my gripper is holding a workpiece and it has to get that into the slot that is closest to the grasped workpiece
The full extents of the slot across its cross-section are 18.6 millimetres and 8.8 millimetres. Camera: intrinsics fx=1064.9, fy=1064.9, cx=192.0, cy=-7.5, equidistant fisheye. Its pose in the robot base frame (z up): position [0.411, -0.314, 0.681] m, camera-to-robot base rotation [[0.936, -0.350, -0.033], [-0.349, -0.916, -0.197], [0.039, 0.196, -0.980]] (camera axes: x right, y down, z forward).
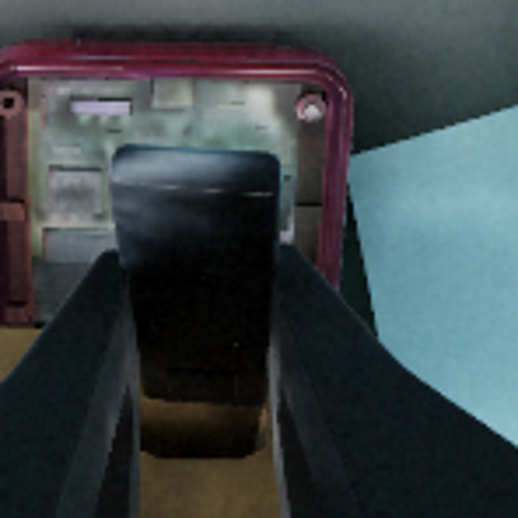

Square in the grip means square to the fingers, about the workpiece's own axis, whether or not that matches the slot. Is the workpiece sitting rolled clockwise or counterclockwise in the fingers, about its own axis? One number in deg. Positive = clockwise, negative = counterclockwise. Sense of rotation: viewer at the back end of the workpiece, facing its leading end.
+7
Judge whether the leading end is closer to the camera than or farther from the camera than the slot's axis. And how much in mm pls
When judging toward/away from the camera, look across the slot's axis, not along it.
Closer, 0.4 mm
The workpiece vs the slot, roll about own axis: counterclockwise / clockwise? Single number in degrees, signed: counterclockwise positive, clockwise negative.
-7
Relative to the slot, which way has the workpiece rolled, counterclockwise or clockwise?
Clockwise
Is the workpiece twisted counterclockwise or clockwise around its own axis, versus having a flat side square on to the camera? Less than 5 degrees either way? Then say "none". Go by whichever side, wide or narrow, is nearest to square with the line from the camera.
Clockwise
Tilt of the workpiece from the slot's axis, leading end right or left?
Right
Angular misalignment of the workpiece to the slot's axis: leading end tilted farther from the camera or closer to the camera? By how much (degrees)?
Farther, 1 degree
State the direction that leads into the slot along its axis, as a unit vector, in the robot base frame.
[-0.32, -0.80, -0.50]
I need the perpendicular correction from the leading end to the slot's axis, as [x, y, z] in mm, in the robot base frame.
[0.0, 0.2, -0.3]
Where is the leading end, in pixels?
[205, 389]
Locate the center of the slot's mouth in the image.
[200, 430]
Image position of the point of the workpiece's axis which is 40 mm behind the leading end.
[196, 203]
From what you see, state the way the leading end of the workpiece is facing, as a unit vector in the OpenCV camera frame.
[0.03, 0.74, 0.68]
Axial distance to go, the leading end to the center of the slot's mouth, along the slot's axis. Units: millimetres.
13.2 mm
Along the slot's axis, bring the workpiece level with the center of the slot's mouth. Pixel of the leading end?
[201, 433]
